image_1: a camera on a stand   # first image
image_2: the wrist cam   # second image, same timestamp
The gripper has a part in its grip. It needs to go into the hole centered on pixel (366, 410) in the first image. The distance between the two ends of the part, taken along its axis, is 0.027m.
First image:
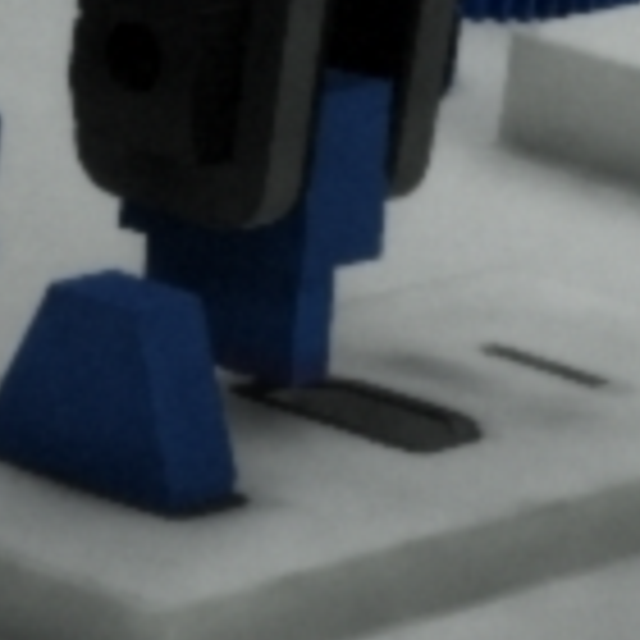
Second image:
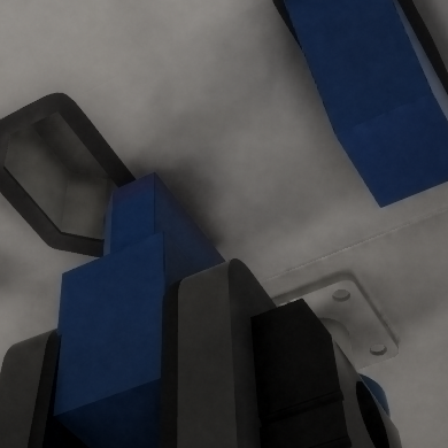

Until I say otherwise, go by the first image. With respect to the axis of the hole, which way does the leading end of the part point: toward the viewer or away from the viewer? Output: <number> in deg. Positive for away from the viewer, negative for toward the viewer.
-3

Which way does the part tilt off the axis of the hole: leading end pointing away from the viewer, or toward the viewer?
Toward

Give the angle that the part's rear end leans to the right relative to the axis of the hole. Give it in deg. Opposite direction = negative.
-2

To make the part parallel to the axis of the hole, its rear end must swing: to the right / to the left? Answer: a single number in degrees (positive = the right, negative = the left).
2
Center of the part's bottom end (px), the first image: (240, 362)
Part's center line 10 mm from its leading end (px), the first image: (249, 255)
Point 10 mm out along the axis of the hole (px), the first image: (379, 304)
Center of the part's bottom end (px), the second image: (164, 234)
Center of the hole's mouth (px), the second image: (67, 186)
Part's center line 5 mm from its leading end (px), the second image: (165, 268)
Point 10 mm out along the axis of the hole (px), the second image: (59, 247)
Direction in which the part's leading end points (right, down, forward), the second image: [0.01, -0.62, 0.78]
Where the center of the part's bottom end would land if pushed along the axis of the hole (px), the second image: (165, 215)
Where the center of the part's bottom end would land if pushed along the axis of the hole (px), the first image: (236, 395)
